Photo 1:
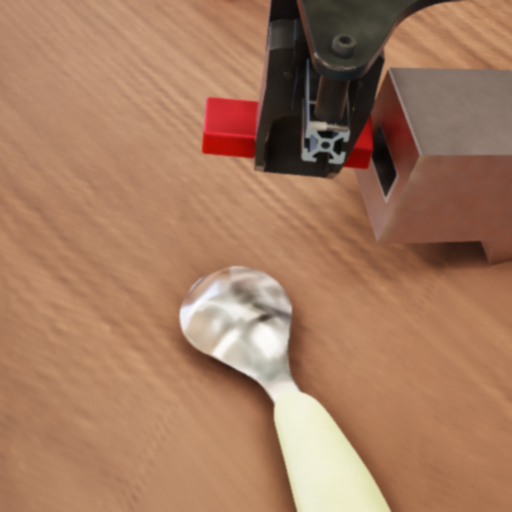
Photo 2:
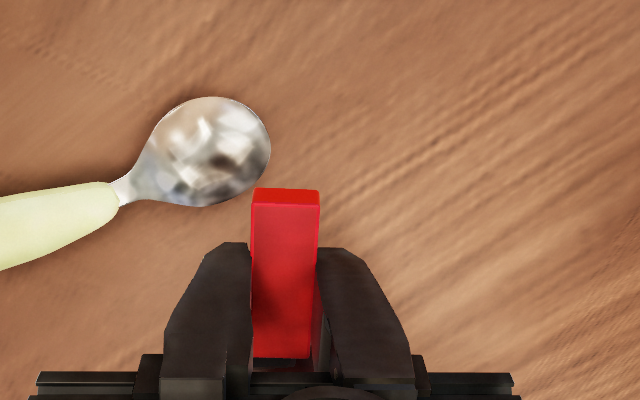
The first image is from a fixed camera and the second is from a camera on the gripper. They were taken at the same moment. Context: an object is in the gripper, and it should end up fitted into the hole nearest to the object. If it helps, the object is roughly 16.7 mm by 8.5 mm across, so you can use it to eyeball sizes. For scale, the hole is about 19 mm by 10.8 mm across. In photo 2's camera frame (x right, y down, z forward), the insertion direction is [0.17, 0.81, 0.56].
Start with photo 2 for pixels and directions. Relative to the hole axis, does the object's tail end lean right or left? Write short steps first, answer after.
Leading end at x=279, y=348
30 mm back along its center line: x=283, y=259
If it were straight, that would be at x=255, y=268
The difference has a component of 29.8 px right
At about 3.96 px/mm, that's 29.8 / 3.96 = 7.5 mm
Its tail end leans asin(7.5 / 30) = 14° that way, so its leading end points left
Answer: Right
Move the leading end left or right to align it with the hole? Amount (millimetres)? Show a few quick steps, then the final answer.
Leading end at x=279, y=348, hole at x=259, y=352
Gap along the axis ≈ 2.6 mm
Pushed straight in, it lands at x=281, y=354
Its miss has a component of 20.6 px right
Scale that way ≈ 3.57 px/mm
Offset = 20.6 / 3.57 = 5.8 mm
Answer: 5.8 mm left
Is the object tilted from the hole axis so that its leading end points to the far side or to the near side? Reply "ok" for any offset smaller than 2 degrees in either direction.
ok
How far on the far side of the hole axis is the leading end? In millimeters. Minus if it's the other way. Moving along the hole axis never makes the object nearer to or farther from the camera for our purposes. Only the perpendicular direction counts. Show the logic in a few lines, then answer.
Photo 2: leading end at x=279, y=348, hole at x=259, y=352
Photo 1: leading end at x=370, y=140, hole at x=382, y=161
Let g be the gap along the axis, d the offset away from photo 2's camera, and s the offset to the right in photo 2
s ≈ 5.8 mm
In photo 2 it looks -1.0 mm out along the axis: 0.69 g + 0.72 d - 0.02 s = -1.0
In photo 1 it looks -6.1 mm across the axis (down is positive): 0.87 d - 0.48 s = -6.1
Solving: g = 2.7 mm, d = -3.8 mm
Answer: -3.8
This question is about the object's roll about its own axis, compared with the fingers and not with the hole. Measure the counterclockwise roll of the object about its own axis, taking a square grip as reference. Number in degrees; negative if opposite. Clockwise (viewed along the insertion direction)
-2
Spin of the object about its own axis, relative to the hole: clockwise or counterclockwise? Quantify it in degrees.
4 degrees counterclockwise
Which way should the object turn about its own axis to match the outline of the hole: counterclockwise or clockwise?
Clockwise
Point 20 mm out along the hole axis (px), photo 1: x=317, y=162
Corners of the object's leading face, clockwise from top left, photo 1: x=371, y=110, x=374, y=149, x=368, y=170, x=366, y=132
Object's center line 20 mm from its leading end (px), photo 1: x=302, y=134
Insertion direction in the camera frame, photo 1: [0.96, -0.03, 0.27]
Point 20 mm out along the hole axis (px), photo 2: x=242, y=301
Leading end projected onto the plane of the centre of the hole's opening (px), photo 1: x=378, y=140
